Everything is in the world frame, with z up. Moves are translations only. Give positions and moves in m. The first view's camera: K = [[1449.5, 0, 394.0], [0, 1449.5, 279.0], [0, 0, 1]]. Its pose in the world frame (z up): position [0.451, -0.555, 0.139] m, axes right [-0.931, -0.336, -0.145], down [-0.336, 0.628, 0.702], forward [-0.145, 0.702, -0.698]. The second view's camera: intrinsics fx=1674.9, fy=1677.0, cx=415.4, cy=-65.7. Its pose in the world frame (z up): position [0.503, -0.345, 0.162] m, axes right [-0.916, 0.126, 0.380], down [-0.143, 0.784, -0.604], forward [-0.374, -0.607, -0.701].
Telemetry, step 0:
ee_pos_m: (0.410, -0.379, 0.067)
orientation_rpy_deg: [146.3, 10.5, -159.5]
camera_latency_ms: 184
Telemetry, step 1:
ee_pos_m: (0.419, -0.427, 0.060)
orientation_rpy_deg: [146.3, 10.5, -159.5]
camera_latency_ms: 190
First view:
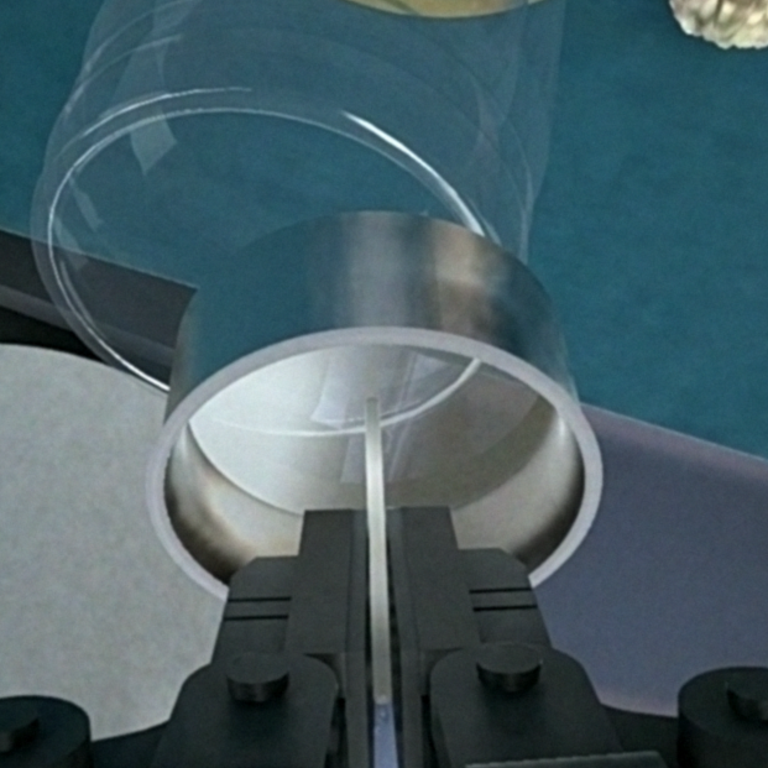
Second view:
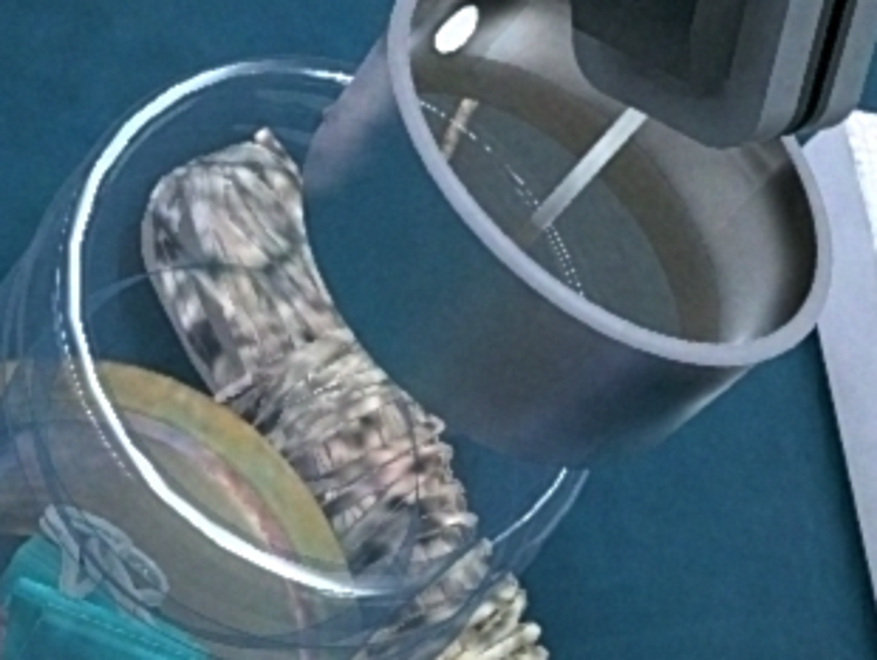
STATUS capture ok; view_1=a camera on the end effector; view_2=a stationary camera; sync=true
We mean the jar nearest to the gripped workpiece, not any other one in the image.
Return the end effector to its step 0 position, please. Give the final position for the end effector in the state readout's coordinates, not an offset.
(0.410, -0.379, 0.067)

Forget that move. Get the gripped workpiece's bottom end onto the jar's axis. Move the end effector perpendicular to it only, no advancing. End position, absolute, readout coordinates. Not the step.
(0.434, -0.425, 0.060)

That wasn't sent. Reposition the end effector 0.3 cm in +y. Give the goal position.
(0.419, -0.424, 0.060)
